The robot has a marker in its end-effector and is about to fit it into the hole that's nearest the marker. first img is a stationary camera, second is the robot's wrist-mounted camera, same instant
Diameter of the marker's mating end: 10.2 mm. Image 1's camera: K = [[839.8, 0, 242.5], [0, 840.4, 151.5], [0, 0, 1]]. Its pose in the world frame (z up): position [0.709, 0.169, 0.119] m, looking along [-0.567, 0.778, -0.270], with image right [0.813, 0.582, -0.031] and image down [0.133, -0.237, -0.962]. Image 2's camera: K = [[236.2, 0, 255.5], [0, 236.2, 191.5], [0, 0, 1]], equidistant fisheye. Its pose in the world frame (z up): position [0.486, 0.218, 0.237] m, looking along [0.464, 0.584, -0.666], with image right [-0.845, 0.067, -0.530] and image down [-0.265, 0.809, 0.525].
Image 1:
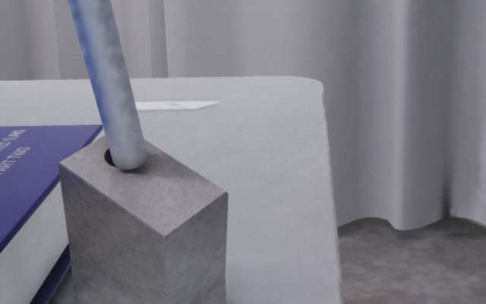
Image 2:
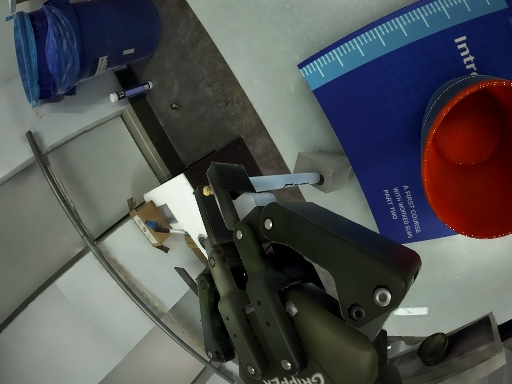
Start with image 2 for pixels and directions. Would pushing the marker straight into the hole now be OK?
Not yet. Tilt the marker's rear end 2° toward the bottom of the picture and 8° away from the viewer, pivoting on its leading end. Shift the marker 2.6 mm toward the bottom of the picture and 2.8 mm toward the viewer. Then guide it straight in.
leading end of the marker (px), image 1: (130, 159)
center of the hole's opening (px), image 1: (123, 155)
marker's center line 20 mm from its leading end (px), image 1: (116, 105)
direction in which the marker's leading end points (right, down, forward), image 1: [0.11, 0.74, 0.66]
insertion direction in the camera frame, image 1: [-0.04, 0.77, 0.64]
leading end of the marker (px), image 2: (315, 177)
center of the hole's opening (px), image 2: (319, 179)
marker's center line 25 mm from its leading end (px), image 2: (302, 179)
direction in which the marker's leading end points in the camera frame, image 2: [0.66, -0.10, 0.74]
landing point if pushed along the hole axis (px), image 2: (316, 177)
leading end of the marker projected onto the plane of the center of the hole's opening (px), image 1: (130, 162)
